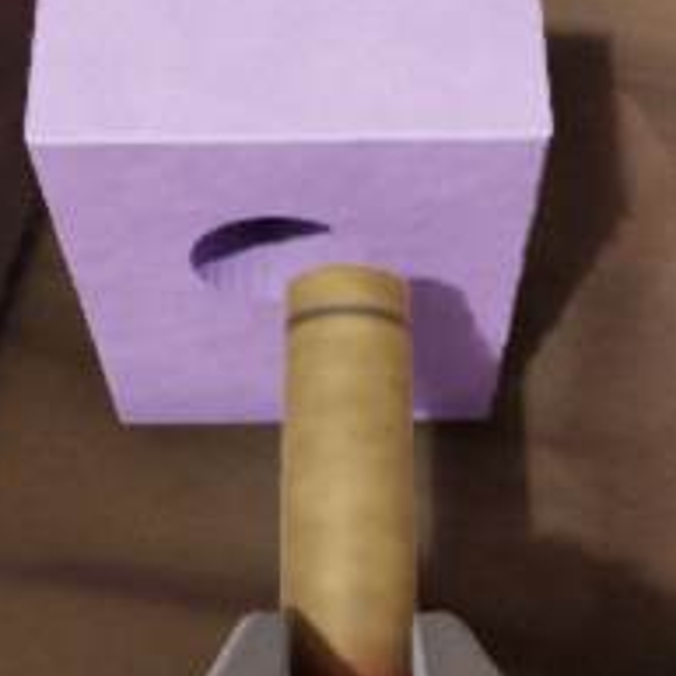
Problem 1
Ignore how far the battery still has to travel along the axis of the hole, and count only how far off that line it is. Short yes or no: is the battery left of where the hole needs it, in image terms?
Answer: No
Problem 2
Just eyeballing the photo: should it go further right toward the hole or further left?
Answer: It should go further left.
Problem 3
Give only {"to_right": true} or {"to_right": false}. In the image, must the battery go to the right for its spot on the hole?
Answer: {"to_right": false}
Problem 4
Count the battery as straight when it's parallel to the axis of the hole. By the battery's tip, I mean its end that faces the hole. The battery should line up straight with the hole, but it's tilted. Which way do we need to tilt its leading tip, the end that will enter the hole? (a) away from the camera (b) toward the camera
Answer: a
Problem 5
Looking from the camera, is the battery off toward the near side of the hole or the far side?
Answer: Near side
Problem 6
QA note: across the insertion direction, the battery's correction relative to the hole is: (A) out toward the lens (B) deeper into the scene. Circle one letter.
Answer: B
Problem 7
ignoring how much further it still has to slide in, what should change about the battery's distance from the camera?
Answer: make it farther
